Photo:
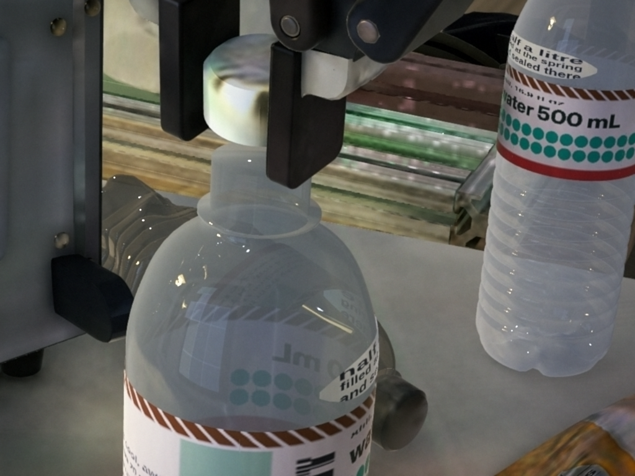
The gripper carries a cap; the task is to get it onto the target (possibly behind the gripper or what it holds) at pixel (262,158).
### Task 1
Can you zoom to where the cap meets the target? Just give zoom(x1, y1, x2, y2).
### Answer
zoom(110, 40, 340, 270)
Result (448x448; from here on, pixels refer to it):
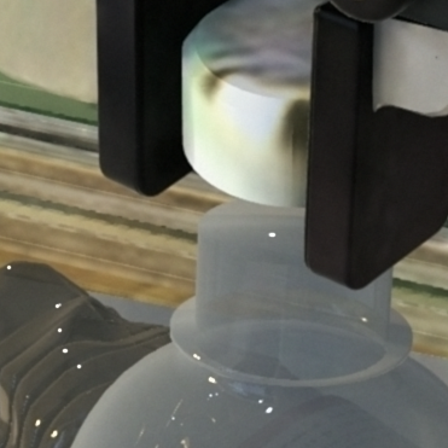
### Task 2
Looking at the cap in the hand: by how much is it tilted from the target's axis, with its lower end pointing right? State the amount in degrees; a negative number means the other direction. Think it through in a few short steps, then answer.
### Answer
Lower end at (296, 140)
10 mm back along its center line: (297, 71)
If it were straight, that would be at (300, 61)
The difference has a component of 2.2 px left
At about 8.47 px/mm, that's 2.2 / 8.47 = 0.3 mm
Its top leans asin(0.3 / 10) = 2° that way, so its lower end points right
Answer: 2
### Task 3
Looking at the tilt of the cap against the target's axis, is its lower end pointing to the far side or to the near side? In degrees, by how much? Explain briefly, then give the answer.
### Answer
If it were straight, the cap would be seen about 70° from end-on
It's seen about 55° from end-on
Its top leans 70 - 55 = 15° to the near side, so its lower end points to the far side
Answer: far side, 15°
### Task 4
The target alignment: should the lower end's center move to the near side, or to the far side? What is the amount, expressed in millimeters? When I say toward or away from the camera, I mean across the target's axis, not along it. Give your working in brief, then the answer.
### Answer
Lower end at (296, 140), target at (297, 230)
Gap along the axis ≈ 11.4 mm
Pushed straight on, it lands at (291, 229)
Its miss has a component of 0.7 px to the far side
Scale that way ≈ 3.02 px/mm
Offset = 0.7 / 3.02 = 0.2 mm
Answer: near side, 0.2 mm
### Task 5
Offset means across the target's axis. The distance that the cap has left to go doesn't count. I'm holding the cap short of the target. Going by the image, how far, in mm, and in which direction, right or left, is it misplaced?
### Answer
0.7 mm, left
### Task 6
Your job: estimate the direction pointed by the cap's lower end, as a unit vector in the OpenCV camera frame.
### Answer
[-0.04, 0.77, 0.64]
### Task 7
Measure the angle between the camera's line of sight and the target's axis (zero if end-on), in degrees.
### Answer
68°
